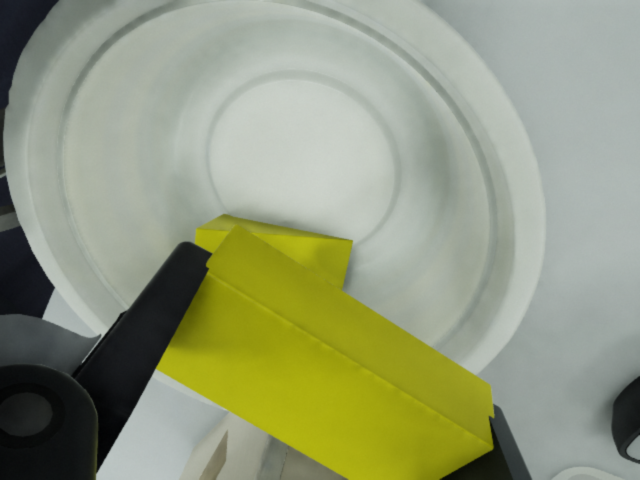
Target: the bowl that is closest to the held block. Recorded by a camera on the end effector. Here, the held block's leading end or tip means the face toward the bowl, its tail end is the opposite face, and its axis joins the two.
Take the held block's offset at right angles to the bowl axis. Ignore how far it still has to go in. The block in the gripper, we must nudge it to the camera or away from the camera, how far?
Away from the camera, 14.5 mm.

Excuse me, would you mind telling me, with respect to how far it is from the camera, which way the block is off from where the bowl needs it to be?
Too near the camera

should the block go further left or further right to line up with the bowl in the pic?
further left

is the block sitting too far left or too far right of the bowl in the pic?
too far right
